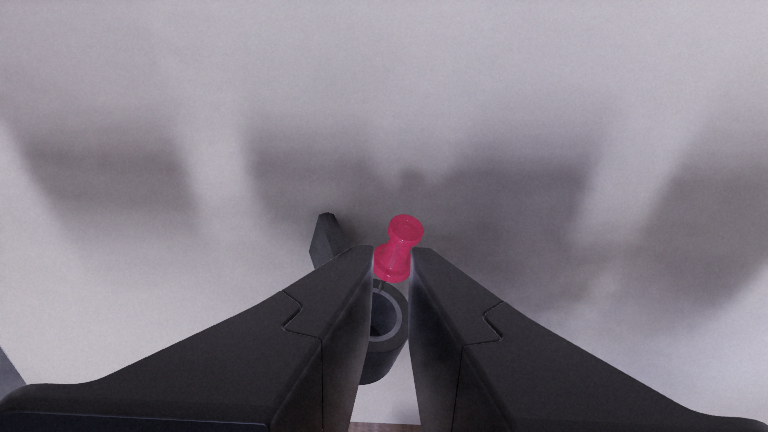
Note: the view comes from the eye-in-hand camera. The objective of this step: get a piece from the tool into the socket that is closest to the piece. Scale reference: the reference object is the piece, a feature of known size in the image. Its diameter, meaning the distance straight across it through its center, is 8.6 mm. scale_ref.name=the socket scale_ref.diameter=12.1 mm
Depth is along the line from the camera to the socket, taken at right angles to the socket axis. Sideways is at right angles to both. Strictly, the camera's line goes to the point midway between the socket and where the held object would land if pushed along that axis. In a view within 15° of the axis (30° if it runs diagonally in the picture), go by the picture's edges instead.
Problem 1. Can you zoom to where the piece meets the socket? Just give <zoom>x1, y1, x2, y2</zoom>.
<zoom>310, 130, 530, 350</zoom>
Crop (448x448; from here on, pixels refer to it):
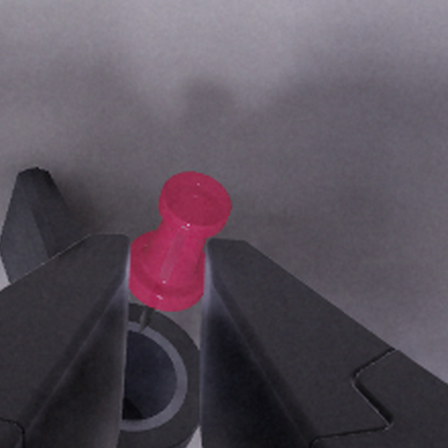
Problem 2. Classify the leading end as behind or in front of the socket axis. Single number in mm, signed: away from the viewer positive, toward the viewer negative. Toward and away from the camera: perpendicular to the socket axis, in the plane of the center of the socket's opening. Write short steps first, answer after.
Leading end at [139, 333], socket at [126, 373]
Gap along the axis ≈ 14.8 mm
Pushed straight in, it lands at [108, 402]
Its miss has a component of 33.6 px toward the viewer
Scale that way ≈ 7.43 px/mm
Offset = 33.6 / 7.43 = 4.5 mm
Answer: -4.5
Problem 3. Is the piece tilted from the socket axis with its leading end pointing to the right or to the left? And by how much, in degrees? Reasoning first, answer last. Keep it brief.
Leading end at [139, 333]
20 mm back along its center line: [188, 219]
If it were straight, that would be at [190, 221]
The difference has a component of 2.7 px to the left
At about 10.65 px/mm, that's 2.7 / 10.65 = 0.3 mm
Its rear end leans asin(0.3 / 20) = 1° that way, so its leading end points to the right
Answer: Right, 1 degree
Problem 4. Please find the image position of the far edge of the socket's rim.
[144, 334]
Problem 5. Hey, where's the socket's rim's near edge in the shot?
[107, 415]
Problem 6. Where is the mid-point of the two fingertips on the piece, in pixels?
[175, 267]
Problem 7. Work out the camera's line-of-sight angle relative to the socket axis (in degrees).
33 degrees
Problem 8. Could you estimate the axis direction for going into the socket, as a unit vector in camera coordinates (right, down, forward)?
[-0.25, 0.62, 0.75]
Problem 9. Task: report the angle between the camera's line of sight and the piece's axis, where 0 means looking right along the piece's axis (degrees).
35 degrees
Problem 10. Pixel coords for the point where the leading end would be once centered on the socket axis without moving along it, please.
[158, 304]
